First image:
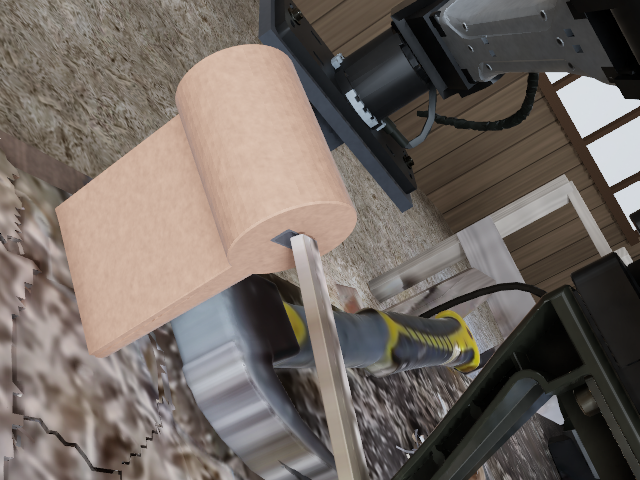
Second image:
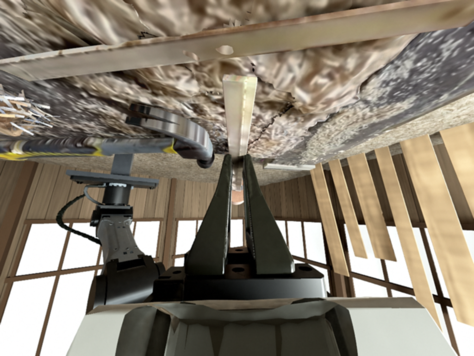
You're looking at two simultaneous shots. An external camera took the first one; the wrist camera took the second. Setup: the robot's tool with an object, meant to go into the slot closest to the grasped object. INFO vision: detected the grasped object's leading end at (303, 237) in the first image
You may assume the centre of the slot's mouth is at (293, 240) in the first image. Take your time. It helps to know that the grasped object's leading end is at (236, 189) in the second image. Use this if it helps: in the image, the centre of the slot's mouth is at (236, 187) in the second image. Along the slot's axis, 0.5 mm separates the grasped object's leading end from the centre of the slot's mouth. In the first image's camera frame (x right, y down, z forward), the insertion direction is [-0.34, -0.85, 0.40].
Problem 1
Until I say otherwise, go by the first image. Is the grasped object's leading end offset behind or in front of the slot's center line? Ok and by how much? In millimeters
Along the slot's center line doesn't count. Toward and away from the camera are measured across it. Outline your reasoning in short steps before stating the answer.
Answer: Leading end at (303, 237), slot at (293, 240)
Gap along the axis ≈ 0.5 mm
Pushed straight in, it lands at (302, 236)
Its miss has a component of 1.2 px toward the viewer
Scale that way ≈ 1.5 px/mm
Offset = 1.2 / 1.5 = 0.8 mm
So: In front, 0.8 mm

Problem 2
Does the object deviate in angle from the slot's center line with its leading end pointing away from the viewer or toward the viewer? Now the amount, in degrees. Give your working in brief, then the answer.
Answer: If it were straight, the object would be seen about 66° from end-on
It's seen about 71° from end-on
Its rear end leans 71 - 66 = 5° away from the viewer, so its leading end points toward the viewer
So: Toward, 5°

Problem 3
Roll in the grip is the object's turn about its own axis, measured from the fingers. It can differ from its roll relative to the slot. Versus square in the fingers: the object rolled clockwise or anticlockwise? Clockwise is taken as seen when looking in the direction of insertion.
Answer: Clockwise

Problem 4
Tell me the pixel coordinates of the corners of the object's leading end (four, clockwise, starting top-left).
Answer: (288, 235), (302, 230), (317, 240), (304, 244)

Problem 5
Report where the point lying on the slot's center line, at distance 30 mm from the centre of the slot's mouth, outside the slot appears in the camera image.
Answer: (331, 339)

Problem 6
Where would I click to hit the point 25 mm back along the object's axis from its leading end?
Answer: (321, 325)

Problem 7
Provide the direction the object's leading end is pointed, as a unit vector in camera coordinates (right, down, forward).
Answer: [-0.20, -0.92, 0.33]

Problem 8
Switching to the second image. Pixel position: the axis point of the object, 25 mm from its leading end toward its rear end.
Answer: (236, 182)

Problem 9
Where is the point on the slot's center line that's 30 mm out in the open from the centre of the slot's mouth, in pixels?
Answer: (237, 183)

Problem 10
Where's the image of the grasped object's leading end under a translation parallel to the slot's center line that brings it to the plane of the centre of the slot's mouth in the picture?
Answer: (236, 189)

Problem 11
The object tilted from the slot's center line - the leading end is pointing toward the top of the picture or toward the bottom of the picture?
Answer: Down
